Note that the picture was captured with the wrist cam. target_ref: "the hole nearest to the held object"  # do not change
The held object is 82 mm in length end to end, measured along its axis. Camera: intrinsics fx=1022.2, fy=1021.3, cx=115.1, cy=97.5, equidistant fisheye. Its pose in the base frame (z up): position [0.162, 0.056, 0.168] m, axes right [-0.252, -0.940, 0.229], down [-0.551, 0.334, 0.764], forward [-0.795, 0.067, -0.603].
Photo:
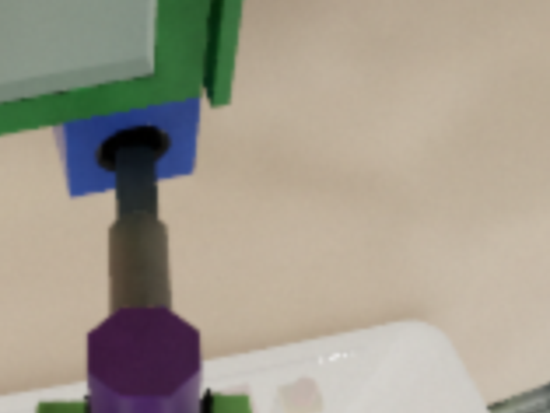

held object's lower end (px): (135, 156)
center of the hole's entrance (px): (133, 149)
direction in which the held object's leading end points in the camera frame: [-0.01, -0.64, 0.77]
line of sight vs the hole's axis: 56 degrees
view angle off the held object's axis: 43 degrees
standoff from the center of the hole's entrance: 2 mm
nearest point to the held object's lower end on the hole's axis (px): (135, 156)
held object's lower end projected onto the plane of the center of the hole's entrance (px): (133, 149)
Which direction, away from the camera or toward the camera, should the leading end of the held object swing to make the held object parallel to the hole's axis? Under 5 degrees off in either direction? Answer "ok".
toward
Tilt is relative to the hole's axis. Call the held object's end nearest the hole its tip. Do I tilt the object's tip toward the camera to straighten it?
Yes.
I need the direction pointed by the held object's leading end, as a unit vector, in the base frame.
[-0.26, -0.15, -0.95]
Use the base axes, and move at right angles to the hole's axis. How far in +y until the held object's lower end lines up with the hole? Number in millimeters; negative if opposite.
0
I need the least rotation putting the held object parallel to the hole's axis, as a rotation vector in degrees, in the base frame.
[9, -15, 0]
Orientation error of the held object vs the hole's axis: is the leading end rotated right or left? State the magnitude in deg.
right, 10 degrees
